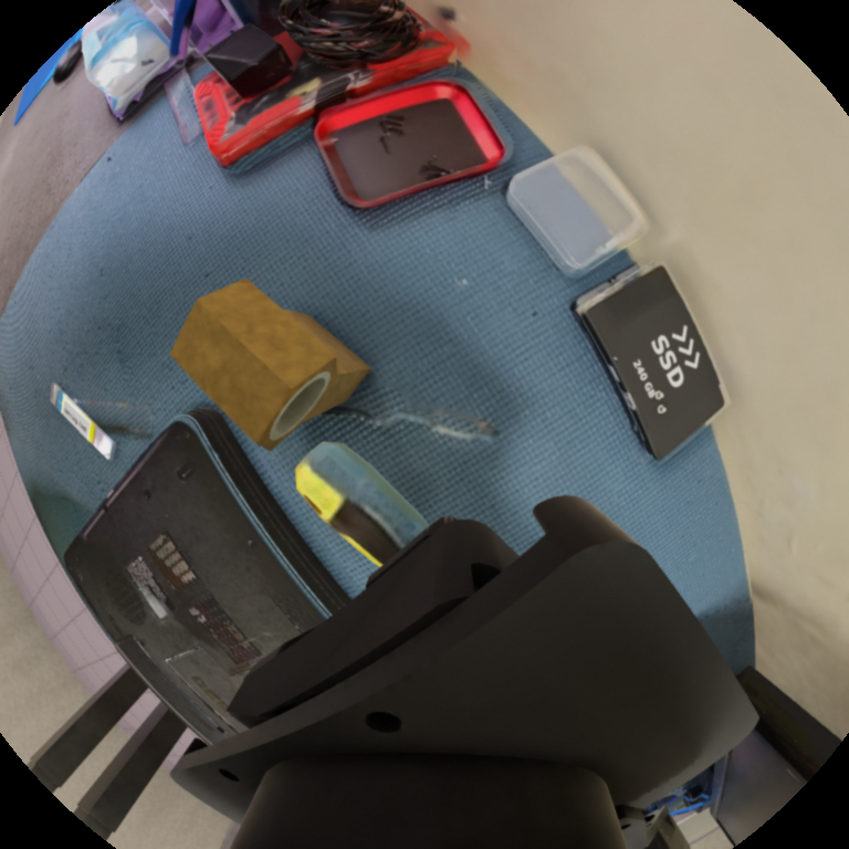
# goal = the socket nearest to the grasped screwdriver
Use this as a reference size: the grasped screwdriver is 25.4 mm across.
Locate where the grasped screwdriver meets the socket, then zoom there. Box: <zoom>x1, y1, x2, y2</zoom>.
<zoom>170, 300, 500, 630</zoom>
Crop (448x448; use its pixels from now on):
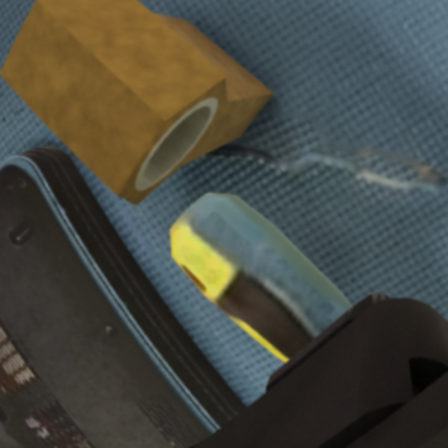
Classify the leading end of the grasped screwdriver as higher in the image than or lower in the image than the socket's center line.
Lower
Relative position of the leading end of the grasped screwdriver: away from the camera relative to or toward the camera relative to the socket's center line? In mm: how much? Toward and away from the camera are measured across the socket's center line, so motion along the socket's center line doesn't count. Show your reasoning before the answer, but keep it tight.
Leading end at (186, 209), socket at (177, 144)
Gap along the axis ≈ 14.1 mm
Pushed straight in, it lands at (146, 173)
Its miss has a component of 4.9 px toward the camera
Scale that way ≈ 0.95 px/mm
Offset = 4.9 / 0.95 = 5.2 mm
Answer: 5.2 mm toward
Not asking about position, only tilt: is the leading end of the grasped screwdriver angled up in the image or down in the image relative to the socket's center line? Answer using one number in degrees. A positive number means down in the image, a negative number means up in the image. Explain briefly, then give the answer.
Leading end at (186, 209)
30 mm back along its center line: (272, 292)
If it were straight, that would be at (277, 286)
The difference has a component of 7.6 px down in the image
At about 3.93 px/mm, that's 7.6 / 3.93 = 1.9 mm
Its back end leans asin(1.9 / 30) = 4° that way, so its leading end points up in the image
Answer: -4
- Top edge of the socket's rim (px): (211, 107)
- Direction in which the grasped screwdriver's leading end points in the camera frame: [-0.72, -0.69, -0.04]
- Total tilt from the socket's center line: 4 degrees
